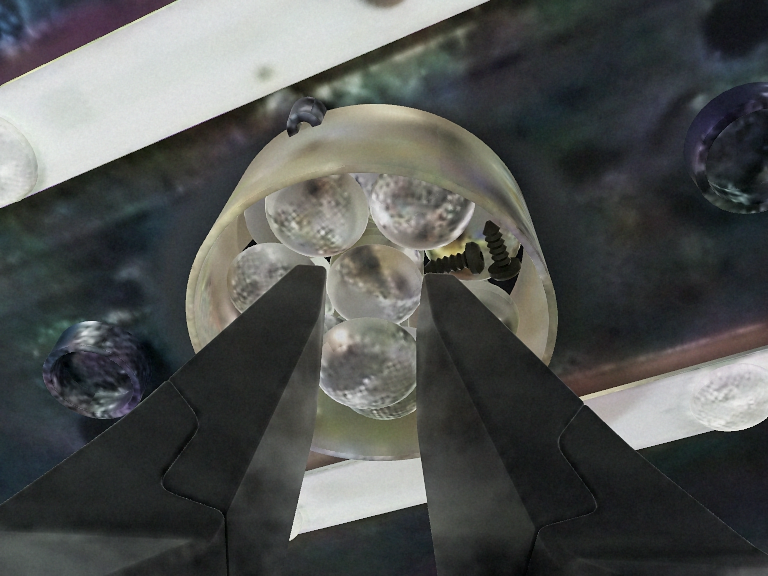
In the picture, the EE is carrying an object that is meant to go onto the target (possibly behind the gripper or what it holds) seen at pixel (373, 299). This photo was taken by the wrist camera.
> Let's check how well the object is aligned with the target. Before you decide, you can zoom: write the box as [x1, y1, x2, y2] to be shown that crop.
[280, 210, 490, 420]
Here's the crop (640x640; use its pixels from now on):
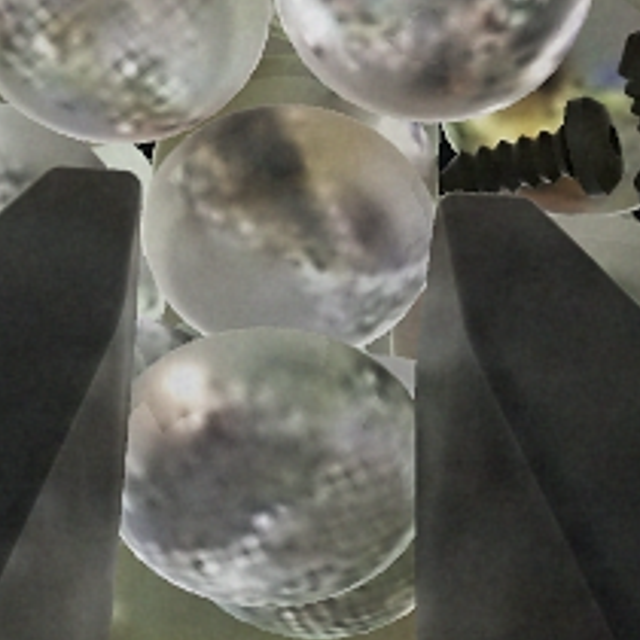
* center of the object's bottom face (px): (267, 457)
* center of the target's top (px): (284, 273)
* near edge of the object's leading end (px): (282, 322)
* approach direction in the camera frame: [0.05, -0.57, 0.82]
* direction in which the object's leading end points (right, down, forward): [-0.01, -0.56, 0.83]
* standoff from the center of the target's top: 14.1 mm
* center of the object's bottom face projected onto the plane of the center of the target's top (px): (286, 281)
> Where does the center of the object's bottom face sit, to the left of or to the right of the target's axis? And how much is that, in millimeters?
0.1 mm right
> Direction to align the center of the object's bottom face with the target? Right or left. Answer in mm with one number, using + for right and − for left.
-0.1
